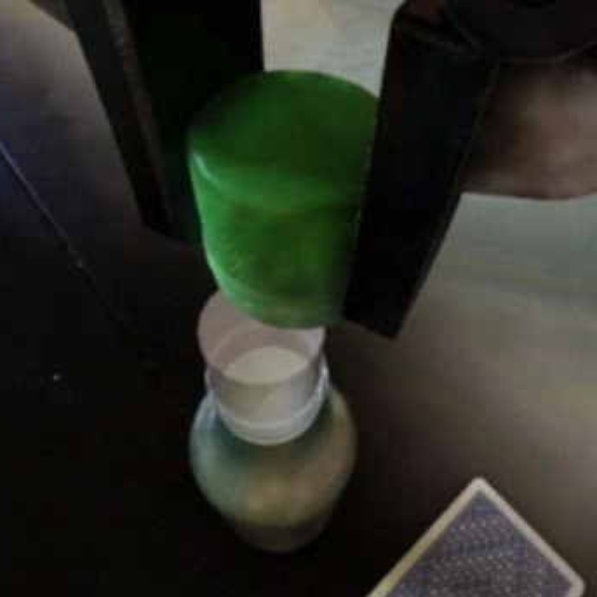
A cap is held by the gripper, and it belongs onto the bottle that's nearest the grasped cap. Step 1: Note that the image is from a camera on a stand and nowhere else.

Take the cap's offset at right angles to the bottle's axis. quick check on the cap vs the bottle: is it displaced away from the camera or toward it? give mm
away from the camera, 4.4 mm

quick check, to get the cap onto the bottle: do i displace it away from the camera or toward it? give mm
toward the camera, 4.4 mm

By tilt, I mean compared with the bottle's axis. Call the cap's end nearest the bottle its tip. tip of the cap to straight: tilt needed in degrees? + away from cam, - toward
+3°

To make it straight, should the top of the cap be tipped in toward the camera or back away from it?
It should be tipped 3 degrees in toward the camera.

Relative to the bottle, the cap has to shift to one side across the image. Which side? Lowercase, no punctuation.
left

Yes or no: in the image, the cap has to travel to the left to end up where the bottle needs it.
Yes
